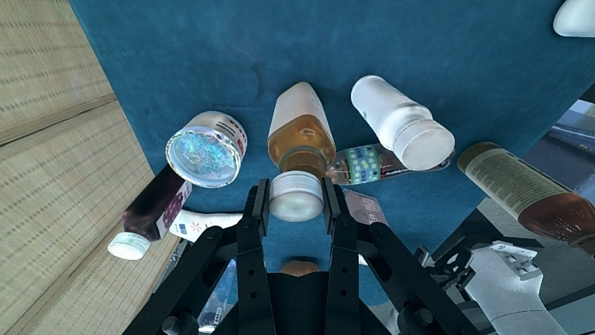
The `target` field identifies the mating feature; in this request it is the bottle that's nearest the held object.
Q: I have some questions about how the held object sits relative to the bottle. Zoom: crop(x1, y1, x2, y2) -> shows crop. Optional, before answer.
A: crop(240, 130, 350, 240)
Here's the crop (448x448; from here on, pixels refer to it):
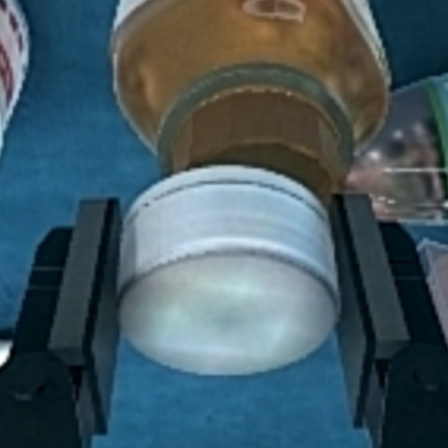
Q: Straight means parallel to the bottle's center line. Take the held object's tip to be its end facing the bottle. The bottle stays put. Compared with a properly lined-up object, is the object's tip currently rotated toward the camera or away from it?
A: The tip is rotated 7° toward the camera.
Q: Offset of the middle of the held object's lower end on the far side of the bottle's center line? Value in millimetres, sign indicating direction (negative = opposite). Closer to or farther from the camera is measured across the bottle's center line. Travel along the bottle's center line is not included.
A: 3.7
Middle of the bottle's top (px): (259, 207)
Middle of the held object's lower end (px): (226, 238)
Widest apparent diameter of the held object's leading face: 208 px
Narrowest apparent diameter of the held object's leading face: 133 px
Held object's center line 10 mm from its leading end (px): (227, 280)
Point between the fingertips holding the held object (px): (226, 249)
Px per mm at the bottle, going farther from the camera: 3.8
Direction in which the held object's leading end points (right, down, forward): [-0.02, -0.71, 0.71]
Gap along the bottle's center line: 4.6 mm
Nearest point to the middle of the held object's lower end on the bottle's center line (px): (260, 223)
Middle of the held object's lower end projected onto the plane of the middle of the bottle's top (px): (226, 222)
